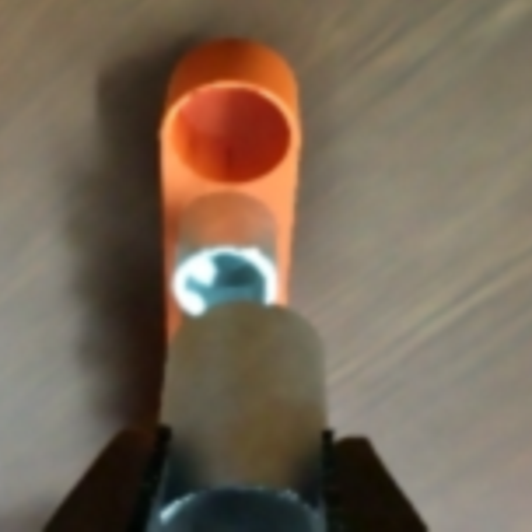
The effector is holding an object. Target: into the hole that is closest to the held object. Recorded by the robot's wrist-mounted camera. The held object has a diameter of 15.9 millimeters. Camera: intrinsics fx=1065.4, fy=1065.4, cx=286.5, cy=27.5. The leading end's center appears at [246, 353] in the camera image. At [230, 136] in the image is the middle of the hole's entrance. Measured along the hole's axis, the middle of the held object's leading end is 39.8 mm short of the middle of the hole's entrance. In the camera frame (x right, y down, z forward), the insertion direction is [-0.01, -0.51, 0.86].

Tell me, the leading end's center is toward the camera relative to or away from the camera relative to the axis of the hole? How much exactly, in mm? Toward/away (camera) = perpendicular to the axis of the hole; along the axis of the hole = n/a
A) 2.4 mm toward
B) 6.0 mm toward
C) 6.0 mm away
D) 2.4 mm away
A
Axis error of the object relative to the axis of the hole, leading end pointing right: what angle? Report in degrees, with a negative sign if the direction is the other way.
0
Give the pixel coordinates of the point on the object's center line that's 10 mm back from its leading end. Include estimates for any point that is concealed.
[244, 436]
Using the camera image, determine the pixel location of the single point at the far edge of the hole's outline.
[228, 183]
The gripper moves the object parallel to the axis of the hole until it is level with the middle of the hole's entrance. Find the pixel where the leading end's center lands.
[253, 122]
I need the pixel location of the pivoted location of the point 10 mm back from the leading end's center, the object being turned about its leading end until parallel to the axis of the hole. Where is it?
[243, 435]
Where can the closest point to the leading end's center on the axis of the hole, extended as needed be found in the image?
[215, 368]
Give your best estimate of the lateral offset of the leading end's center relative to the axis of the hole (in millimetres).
3.9 mm
